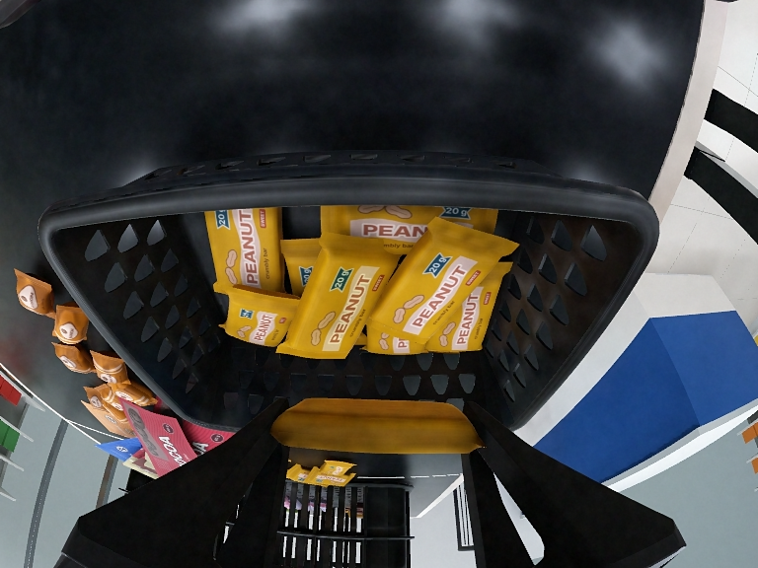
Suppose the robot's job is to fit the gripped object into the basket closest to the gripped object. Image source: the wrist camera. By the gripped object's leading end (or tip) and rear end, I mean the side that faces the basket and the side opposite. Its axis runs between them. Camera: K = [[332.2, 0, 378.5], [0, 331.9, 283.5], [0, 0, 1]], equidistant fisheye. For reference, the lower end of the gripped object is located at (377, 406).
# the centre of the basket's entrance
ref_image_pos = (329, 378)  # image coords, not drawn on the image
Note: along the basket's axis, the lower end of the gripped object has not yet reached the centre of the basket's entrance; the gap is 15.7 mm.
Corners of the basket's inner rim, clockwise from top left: (39, 232), (656, 226), (509, 433), (193, 423)
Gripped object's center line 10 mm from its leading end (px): (376, 436)
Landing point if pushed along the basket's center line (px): (377, 363)
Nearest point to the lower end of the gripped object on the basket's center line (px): (325, 417)

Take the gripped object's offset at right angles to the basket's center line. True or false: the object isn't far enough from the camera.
True

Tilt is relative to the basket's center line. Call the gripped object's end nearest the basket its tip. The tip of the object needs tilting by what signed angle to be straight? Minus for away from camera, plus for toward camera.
-34.6°

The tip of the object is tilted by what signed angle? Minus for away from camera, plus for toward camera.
+34.6°

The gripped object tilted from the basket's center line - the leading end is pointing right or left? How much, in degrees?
1.2° left

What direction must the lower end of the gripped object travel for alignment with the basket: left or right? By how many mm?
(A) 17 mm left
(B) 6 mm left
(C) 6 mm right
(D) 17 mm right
A
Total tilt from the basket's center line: 34.6°
